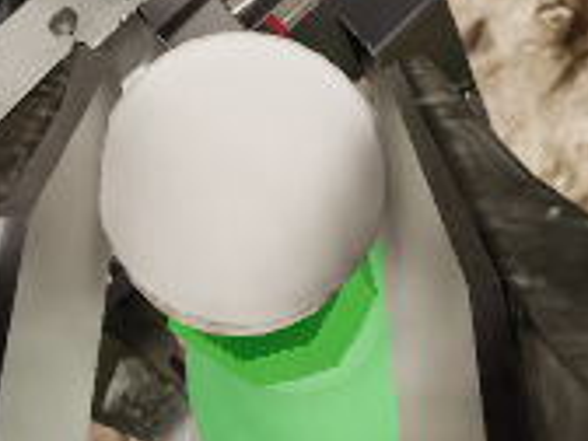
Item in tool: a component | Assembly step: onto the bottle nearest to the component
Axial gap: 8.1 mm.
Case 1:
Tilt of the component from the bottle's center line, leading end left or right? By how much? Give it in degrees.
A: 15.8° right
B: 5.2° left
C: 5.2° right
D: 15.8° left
D
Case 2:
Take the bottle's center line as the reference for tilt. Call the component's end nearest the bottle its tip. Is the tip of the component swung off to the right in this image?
No.
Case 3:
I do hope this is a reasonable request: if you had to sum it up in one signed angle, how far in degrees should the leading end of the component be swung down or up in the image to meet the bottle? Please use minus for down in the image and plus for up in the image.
-4.3°
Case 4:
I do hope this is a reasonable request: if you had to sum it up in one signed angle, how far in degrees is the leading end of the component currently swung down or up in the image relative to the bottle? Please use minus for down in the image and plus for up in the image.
+4.3°
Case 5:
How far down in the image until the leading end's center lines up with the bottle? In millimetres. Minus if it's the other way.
+6
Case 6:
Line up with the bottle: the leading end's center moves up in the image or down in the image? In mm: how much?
6 mm down
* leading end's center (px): (239, 195)
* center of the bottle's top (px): (257, 263)
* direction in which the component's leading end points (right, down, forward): [-0.04, 0.37, 0.93]
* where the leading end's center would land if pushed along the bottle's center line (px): (256, 211)
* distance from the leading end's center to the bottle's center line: 6 mm
